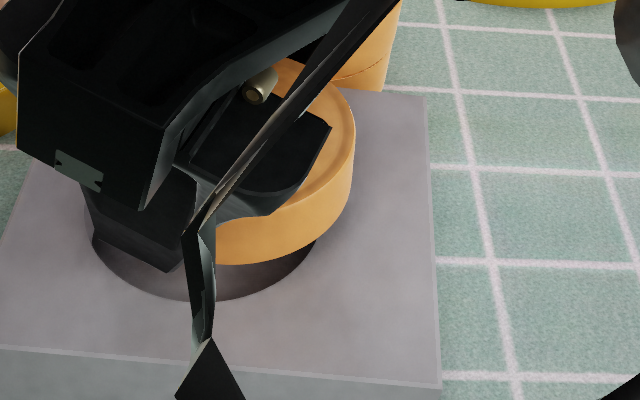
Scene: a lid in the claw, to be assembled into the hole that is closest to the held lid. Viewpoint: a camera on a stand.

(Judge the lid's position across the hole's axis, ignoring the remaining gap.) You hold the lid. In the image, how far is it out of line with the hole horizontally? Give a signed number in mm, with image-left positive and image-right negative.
-8.3 mm
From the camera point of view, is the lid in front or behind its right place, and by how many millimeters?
Behind, 6.1 mm
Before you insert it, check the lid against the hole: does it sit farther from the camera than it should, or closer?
Farther
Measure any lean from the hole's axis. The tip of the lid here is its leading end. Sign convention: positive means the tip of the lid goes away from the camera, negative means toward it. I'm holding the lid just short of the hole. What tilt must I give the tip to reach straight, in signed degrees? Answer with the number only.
2
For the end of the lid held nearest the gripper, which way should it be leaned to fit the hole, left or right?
right
